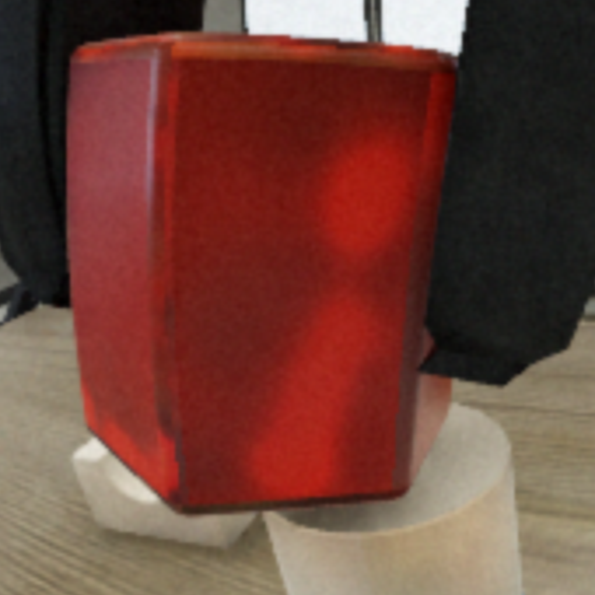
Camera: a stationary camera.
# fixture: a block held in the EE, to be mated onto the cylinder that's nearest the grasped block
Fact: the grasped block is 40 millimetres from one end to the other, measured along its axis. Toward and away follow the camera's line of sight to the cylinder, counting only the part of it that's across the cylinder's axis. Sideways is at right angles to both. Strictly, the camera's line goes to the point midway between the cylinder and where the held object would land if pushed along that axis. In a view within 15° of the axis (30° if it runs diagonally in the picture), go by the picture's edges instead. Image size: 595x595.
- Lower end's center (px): (271, 425)
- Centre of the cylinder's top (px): (381, 454)
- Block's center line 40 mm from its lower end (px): (287, 47)
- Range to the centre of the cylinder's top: 7.8 cm
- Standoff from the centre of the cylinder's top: 0.4 cm
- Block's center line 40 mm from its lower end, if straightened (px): (209, 53)
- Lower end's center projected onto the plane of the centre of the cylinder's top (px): (279, 459)
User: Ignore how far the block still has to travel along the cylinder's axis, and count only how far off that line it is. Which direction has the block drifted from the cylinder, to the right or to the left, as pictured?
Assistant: It has drifted to the left.
